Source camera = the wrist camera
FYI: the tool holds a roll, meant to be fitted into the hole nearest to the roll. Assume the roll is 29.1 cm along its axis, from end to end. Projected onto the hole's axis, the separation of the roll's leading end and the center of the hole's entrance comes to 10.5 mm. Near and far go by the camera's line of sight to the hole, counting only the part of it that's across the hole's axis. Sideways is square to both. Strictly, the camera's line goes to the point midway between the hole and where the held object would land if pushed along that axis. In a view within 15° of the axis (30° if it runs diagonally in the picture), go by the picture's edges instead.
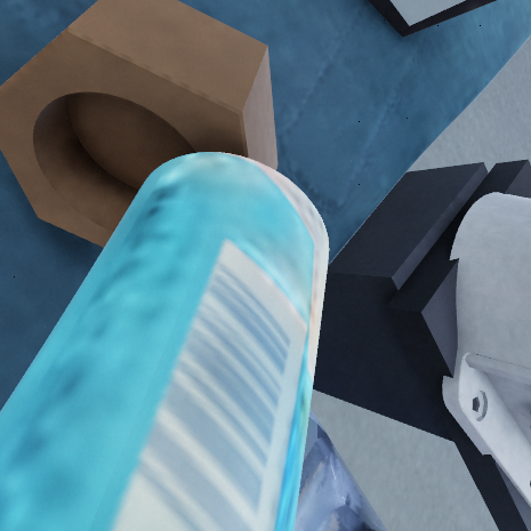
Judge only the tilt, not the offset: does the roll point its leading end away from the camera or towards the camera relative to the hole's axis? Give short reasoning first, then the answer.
If it were straight, the roll would be seen about 50° from end-on
It's seen about 45° from end-on
Its rear end leans 50 - 45 = 5° towards the camera, so its leading end points away from the camera
=> Away

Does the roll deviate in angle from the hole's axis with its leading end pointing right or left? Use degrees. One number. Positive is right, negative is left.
3
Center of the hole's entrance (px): [120, 175]
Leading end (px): [232, 230]
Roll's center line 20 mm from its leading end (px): [207, 297]
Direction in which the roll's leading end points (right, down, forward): [0.27, -0.58, 0.77]
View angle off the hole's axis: 49°
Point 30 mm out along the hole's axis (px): [64, 267]
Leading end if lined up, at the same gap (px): [103, 203]
